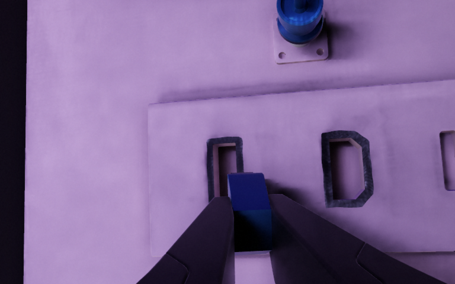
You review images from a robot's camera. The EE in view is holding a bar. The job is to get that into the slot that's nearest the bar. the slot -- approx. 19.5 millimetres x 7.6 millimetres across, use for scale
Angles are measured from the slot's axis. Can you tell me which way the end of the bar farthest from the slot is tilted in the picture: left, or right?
Right
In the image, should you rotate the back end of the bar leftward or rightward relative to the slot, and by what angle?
Leftward, 13°
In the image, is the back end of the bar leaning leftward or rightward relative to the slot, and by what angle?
Rightward, 13°
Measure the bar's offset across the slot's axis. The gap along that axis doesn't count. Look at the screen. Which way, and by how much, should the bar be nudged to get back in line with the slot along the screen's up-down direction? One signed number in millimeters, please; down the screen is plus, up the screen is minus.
-9.0 mm
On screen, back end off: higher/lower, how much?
Lower, 12°
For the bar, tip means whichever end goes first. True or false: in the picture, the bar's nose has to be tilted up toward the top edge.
False
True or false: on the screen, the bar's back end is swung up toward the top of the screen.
False
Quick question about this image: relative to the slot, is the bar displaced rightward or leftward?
It's displaced rightward.
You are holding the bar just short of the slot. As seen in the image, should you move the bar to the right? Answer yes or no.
No
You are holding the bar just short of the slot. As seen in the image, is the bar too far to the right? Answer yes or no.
Yes
